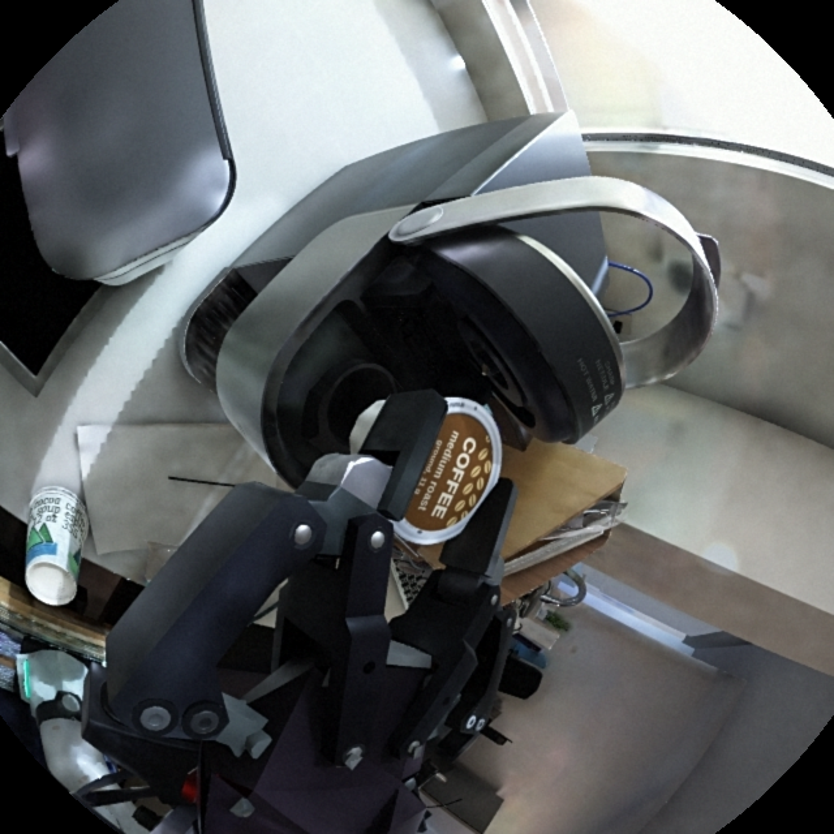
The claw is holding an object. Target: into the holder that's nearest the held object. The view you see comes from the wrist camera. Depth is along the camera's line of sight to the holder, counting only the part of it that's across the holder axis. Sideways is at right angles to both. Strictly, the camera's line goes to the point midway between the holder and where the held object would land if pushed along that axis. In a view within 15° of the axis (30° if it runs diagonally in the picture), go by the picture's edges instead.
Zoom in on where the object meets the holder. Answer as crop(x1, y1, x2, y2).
crop(240, 290, 540, 590)
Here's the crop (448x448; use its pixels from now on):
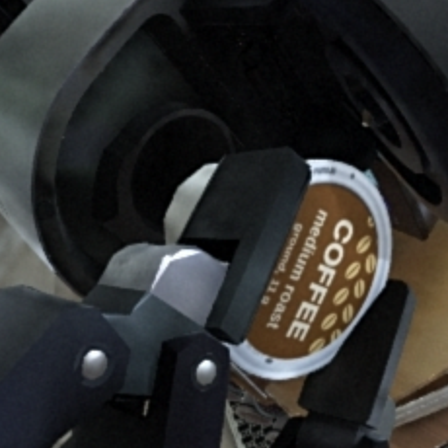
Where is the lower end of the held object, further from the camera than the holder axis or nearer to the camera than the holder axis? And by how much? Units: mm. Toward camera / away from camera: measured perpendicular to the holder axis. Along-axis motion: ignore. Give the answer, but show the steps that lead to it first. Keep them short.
Leading end at (220, 224), holder at (183, 176)
Gap along the axis ≈ 41.0 mm
Pushed straight in, it lands at (144, 182)
Its miss has a component of 31.7 px nearer to the camera
Scale that way ≈ 2.17 px/mm
Offset = 31.7 / 2.17 = 14.6 mm
Answer: 14.6 mm nearer
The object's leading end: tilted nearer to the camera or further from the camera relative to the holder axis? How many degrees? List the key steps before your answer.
If it were straight, the object would be seen about 47° from end-on
It's seen about 32° from end-on
Its tail end leans 47 - 32 = 15° nearer to the camera, so its leading end points further from the camera
Answer: 15° further
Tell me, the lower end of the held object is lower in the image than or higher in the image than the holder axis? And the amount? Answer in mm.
8.3 mm lower
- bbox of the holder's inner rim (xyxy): [130, 115, 231, 234]
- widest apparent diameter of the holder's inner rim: 124 px
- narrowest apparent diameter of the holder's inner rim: 94 px
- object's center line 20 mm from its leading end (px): (255, 243)
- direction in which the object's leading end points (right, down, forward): [-0.53, -0.20, 0.82]
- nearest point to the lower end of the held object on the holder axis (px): (261, 214)
